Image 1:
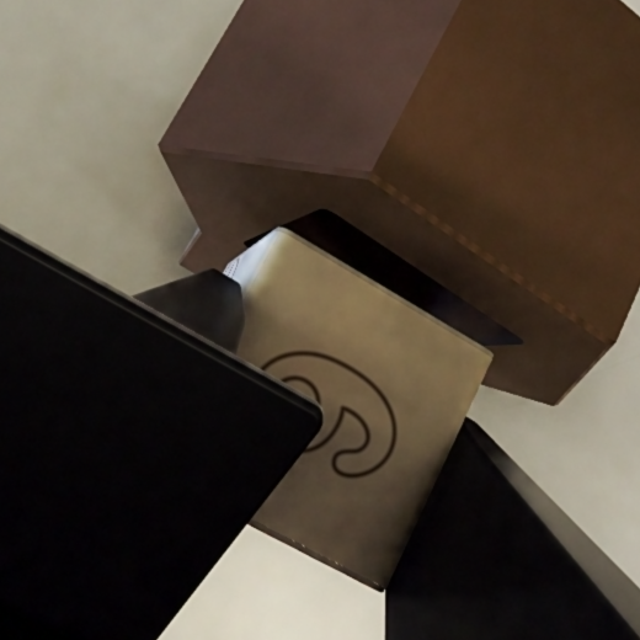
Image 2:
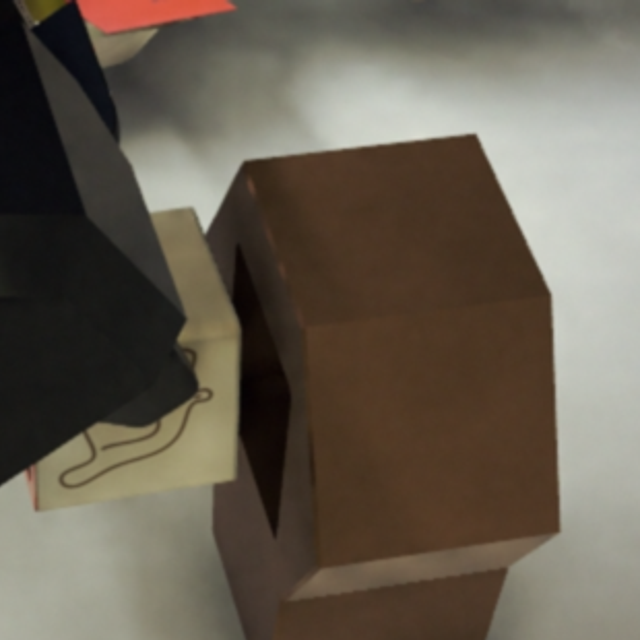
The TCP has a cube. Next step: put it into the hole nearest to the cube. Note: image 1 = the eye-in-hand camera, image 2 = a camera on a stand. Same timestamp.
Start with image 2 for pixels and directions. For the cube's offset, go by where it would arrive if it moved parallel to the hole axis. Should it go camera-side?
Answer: No.
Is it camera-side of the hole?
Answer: Yes.
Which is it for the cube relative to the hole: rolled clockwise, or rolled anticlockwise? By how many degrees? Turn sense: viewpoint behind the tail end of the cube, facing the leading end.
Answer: anticlockwise, 6°
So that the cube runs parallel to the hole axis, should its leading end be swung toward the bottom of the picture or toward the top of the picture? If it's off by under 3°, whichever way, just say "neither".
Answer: neither
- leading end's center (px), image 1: (349, 304)
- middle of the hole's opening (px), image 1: (372, 289)
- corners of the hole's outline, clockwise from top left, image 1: (240, 243), (324, 206), (529, 344), (407, 348)
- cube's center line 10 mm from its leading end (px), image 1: (314, 372)
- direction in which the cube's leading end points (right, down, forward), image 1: [0.45, -0.87, 0.20]
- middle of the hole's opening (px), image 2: (256, 391)
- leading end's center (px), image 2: (214, 342)
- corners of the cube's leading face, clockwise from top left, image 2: (192, 202), (242, 326), (237, 483), (190, 357)
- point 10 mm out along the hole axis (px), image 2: (191, 400)
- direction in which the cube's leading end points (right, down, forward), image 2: [0.97, -0.14, 0.21]
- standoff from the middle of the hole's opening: 6 mm
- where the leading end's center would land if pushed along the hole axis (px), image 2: (252, 337)
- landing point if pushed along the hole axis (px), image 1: (368, 267)
